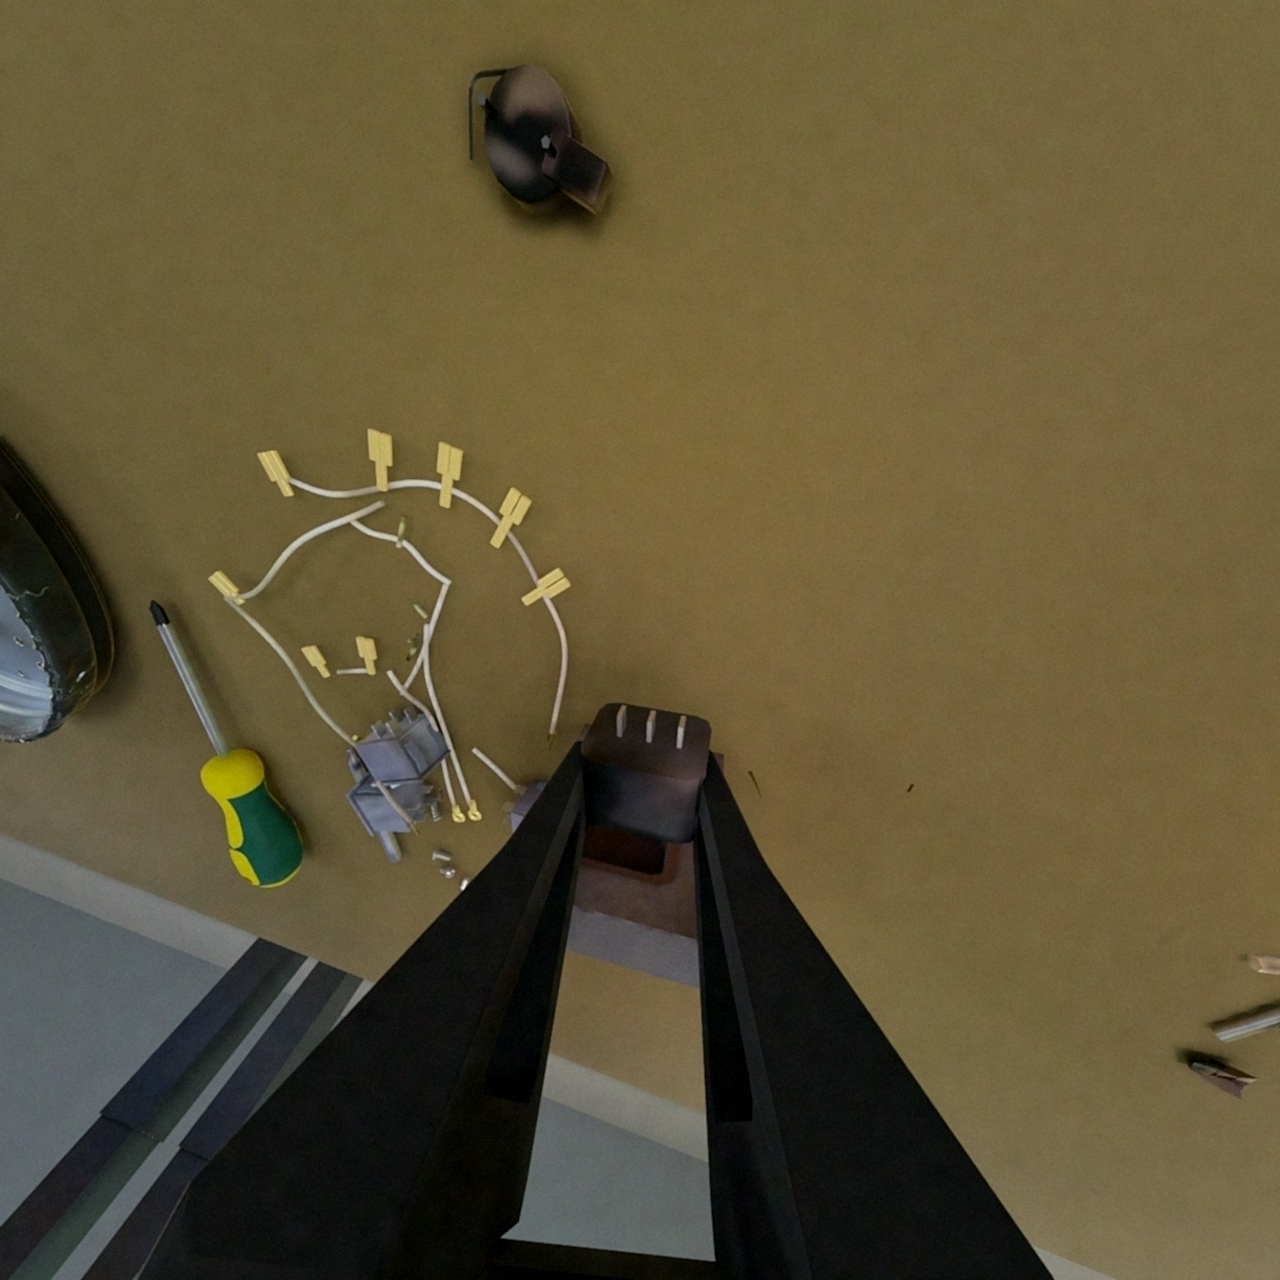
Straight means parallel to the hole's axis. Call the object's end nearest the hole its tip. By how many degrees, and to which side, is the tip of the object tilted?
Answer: 6° to the right
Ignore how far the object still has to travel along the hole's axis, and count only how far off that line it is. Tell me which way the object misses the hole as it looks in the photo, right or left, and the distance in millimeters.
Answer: Right, 4.7 millimeters
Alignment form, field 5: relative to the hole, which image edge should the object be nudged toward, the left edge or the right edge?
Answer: Left edge
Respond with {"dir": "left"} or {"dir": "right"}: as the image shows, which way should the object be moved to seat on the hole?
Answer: {"dir": "left"}
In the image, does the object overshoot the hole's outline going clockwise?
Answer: Yes.
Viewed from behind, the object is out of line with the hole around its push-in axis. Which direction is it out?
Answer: Clockwise
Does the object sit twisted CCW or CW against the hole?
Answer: It sits twisted 3° CW.
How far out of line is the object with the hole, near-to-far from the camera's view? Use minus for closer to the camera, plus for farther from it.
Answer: -14.7 mm
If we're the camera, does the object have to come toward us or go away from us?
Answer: away from us
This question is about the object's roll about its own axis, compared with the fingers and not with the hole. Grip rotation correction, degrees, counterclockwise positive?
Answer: +11°
